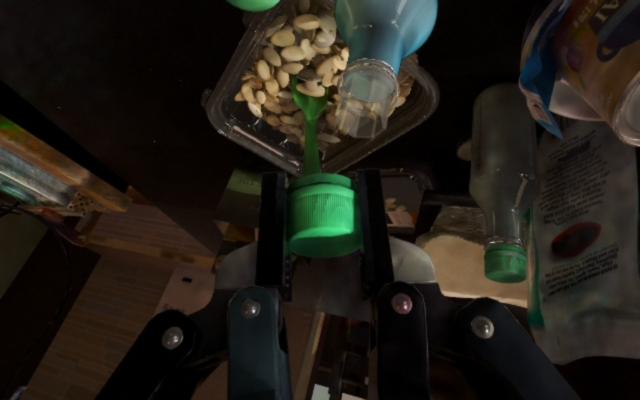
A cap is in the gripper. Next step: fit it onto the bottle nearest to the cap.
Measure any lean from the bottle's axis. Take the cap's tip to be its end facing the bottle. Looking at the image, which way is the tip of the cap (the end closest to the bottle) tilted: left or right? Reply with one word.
left

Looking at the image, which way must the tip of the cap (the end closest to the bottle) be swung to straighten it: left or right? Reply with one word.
right

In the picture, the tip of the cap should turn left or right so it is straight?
right

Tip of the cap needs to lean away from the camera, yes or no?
No

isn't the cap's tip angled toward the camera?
no

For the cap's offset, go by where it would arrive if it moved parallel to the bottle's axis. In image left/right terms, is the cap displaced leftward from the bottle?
Yes

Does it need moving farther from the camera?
Yes.

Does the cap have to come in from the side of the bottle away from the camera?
No
